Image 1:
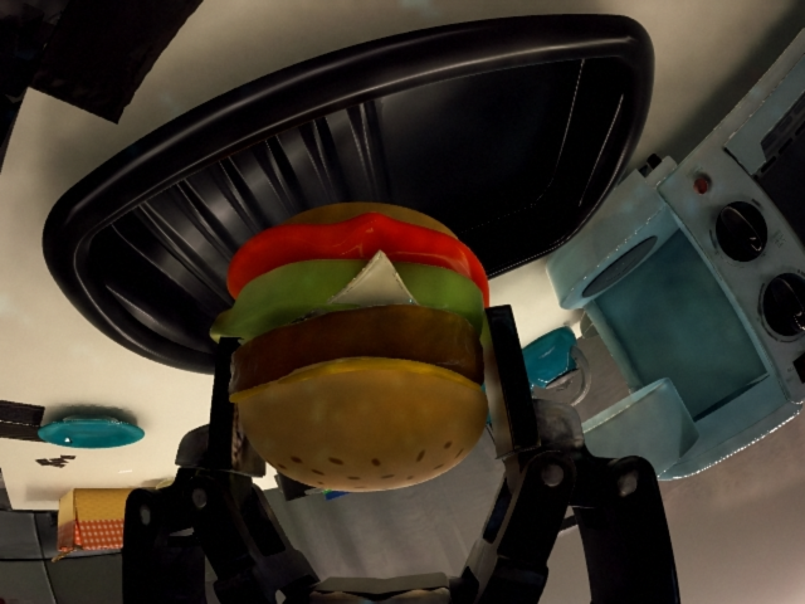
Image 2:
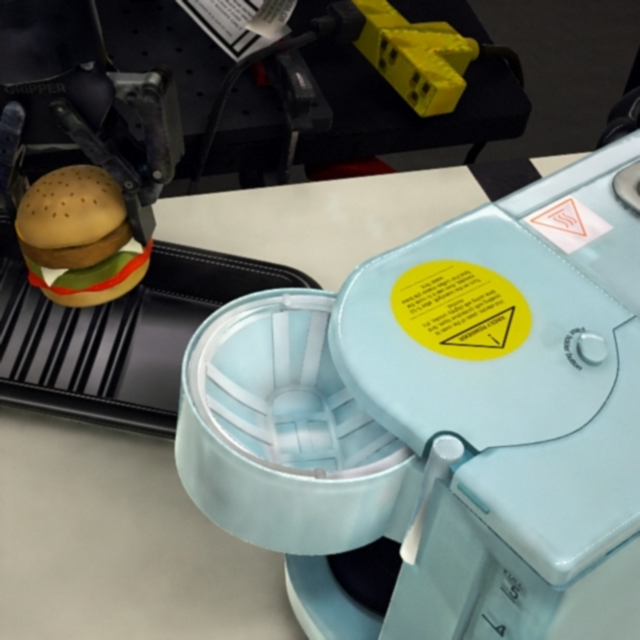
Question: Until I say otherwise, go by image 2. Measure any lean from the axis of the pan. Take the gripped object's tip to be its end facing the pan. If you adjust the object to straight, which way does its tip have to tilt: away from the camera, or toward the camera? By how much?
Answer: Away from the camera, 6.1 degrees

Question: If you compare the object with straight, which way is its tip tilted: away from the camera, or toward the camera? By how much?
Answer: Toward the camera, 6.1 degrees

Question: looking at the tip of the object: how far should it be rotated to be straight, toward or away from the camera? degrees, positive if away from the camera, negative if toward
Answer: +6.1°

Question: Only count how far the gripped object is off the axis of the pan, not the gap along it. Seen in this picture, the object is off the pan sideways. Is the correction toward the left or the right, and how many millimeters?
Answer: Toward the right, 18 mm

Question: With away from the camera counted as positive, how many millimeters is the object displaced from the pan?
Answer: 19 mm

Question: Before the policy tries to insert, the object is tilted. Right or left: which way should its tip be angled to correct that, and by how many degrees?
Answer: Left, 17.0 degrees

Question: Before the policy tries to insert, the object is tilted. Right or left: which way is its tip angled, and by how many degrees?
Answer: Right, 17.0 degrees
